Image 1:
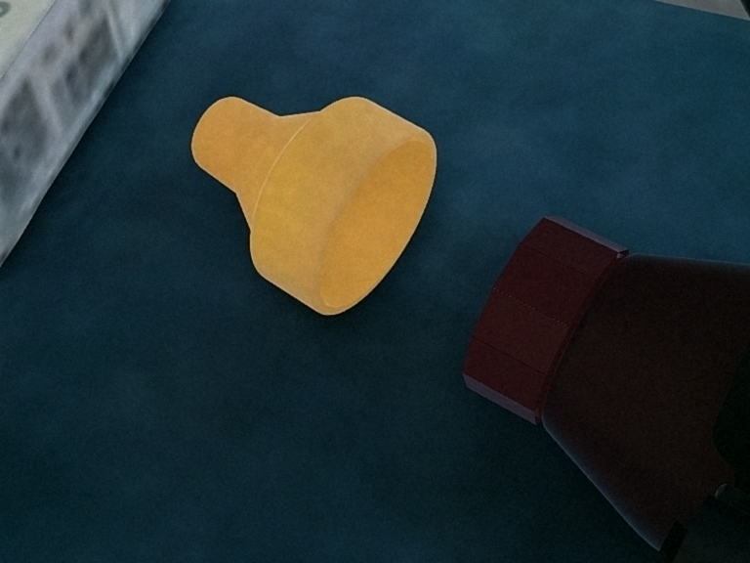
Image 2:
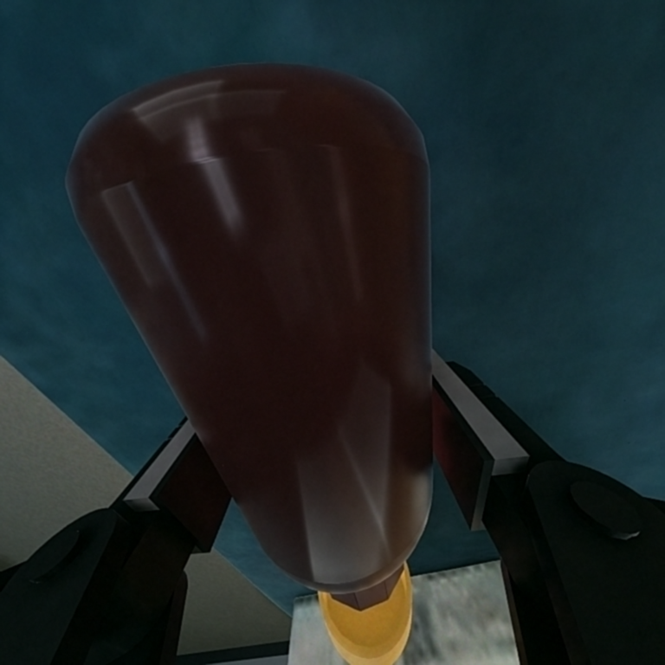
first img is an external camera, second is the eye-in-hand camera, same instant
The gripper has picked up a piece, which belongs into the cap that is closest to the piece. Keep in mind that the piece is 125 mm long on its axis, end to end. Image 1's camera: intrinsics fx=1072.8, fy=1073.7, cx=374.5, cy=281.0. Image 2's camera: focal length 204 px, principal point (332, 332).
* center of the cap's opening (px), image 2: (362, 573)
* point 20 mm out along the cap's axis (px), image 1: (459, 273)
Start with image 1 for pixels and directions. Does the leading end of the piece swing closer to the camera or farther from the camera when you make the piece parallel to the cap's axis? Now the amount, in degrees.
0 deg
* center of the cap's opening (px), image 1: (378, 225)
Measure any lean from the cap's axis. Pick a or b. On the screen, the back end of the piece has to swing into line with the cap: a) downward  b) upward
a
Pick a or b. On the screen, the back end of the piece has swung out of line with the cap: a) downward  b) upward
b
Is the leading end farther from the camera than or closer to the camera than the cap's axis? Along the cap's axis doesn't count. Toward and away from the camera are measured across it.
closer
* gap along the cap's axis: 32.4 mm
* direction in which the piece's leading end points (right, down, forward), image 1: [-0.83, -0.44, 0.34]
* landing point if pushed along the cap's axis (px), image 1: (377, 222)
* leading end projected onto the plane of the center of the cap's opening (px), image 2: (363, 577)
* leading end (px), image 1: (511, 301)
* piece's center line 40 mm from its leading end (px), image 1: (706, 400)
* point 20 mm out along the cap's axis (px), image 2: (359, 548)
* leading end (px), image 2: (357, 536)
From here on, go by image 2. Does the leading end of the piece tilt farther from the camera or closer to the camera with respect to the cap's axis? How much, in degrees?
farther, 1 deg
